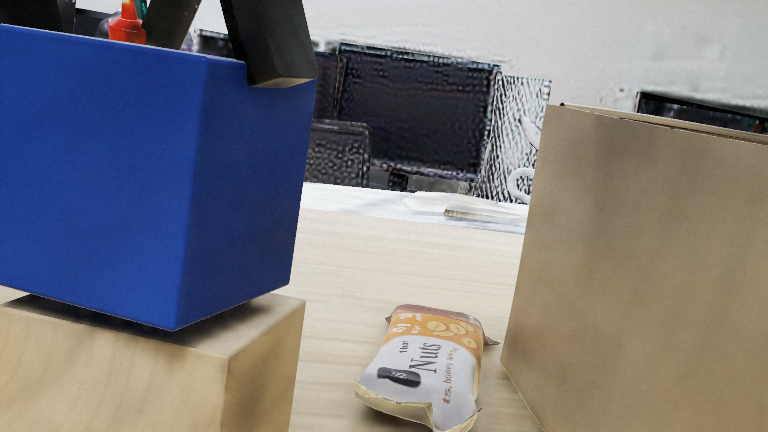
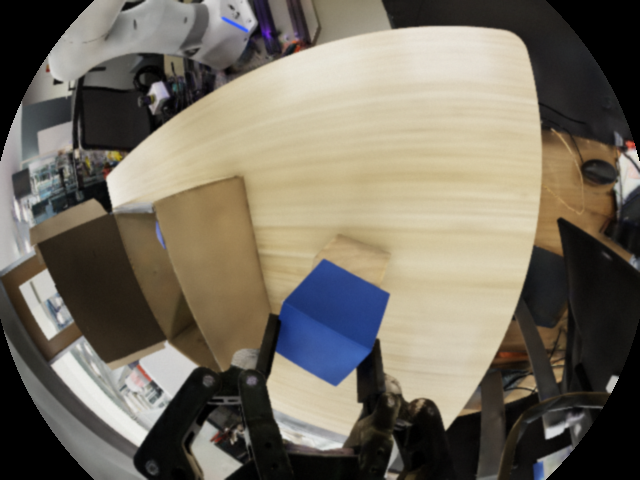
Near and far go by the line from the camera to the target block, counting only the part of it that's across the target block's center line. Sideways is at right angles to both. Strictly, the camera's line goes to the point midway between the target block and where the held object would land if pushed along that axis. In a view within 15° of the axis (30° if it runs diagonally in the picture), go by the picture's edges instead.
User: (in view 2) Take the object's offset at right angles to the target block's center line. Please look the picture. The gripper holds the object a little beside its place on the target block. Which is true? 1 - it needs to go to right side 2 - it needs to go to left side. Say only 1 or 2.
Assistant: 2
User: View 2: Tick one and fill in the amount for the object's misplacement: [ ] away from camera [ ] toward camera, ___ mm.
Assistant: Toward camera, 4.7 mm
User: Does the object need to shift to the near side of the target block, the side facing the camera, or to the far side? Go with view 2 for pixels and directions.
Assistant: far
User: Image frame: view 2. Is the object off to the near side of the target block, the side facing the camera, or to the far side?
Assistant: near
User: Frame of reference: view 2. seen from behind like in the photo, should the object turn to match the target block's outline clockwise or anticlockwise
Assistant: anticlockwise
